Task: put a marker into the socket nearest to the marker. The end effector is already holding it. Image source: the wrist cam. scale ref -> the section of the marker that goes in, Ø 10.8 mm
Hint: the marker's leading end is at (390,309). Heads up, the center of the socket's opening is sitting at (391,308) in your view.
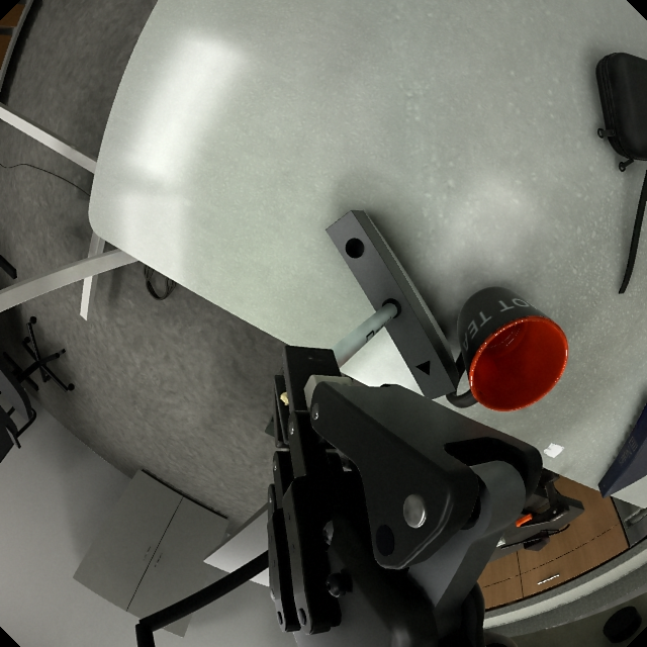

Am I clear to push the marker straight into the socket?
Not yet. Tilt the marker's tail end 3 deg right, pivoting on its leading end. Then guide it straight in.
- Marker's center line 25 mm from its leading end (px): (378,320)
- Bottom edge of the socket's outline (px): (390,318)
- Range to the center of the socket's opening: 23.2 cm
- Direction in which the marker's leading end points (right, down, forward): [0.51, -0.32, 0.80]
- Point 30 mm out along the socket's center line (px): (379,320)
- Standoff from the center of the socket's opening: 4.5 mm
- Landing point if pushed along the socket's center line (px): (392,308)
